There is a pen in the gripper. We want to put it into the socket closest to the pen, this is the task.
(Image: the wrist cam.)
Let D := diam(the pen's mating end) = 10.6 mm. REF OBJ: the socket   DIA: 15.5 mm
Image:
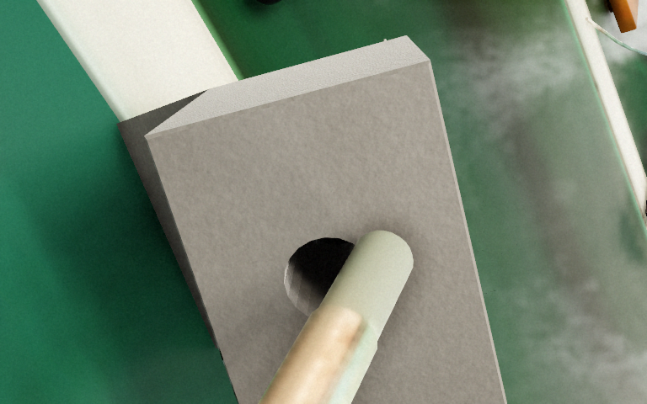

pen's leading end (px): [387, 250]

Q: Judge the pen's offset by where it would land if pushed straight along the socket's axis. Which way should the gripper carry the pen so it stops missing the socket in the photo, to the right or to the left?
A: It should carry it to the left.

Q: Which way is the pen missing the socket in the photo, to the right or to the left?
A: It's missing it to the right.
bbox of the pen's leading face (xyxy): [359, 226, 415, 272]
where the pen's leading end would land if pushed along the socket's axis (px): [386, 240]

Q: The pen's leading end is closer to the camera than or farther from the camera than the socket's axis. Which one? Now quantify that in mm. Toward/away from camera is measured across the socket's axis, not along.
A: 7 mm closer

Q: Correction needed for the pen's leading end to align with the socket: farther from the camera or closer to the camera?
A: farther
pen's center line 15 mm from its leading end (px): [351, 316]

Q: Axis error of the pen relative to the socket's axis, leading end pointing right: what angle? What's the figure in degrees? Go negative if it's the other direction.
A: 22
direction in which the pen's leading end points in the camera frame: [0.41, -0.60, 0.68]

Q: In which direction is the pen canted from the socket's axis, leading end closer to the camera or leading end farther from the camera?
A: closer

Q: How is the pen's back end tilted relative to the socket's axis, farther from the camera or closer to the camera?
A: farther
